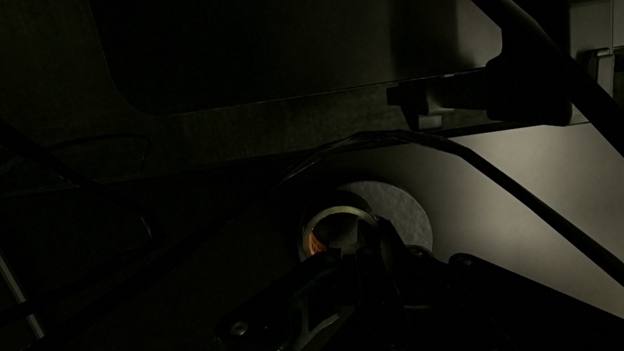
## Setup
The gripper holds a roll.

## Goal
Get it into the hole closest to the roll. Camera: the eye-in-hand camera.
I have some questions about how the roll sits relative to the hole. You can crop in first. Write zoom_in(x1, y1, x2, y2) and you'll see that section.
zoom_in(260, 140, 470, 350)
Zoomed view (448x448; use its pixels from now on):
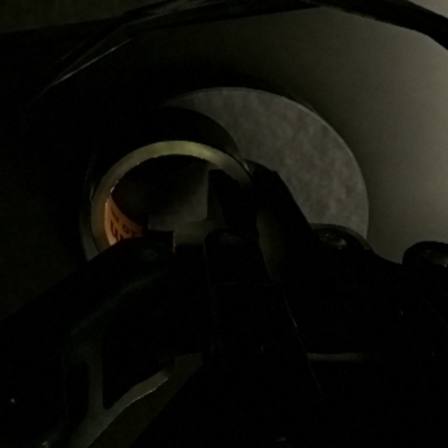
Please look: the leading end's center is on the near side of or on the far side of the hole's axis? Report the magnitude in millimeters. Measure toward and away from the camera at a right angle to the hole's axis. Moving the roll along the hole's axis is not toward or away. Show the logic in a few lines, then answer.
Leading end at (167, 176), hole at (222, 225)
Gap along the axis ≈ 1.5 mm
Pushed straight in, it lands at (167, 174)
Its miss has a component of 61.0 px to the near side
Scale that way ≈ 2.86 px/mm
Offset = 61.0 / 2.86 = 21.3 mm
Answer: 21.3 mm to the near side
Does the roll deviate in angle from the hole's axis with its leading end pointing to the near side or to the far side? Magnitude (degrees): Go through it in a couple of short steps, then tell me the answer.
Leading end at (167, 176)
20 mm back along its center line: (171, 208)
If it were straight, that would be at (171, 206)
The difference has a component of 1.5 px to the far side
At about 3.24 px/mm, that's 1.5 / 3.24 = 0.5 mm
Its back end leans asin(0.5 / 20) = 1° that way, so its leading end points to the near side
Answer: 1 degree to the near side
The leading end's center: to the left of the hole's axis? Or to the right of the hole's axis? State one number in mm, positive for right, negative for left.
-13.6
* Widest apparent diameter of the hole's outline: 150 px
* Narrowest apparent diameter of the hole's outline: 133 px
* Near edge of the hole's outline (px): (207, 157)
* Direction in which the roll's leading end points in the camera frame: [0.04, -0.28, 0.96]
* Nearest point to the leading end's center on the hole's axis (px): (223, 228)
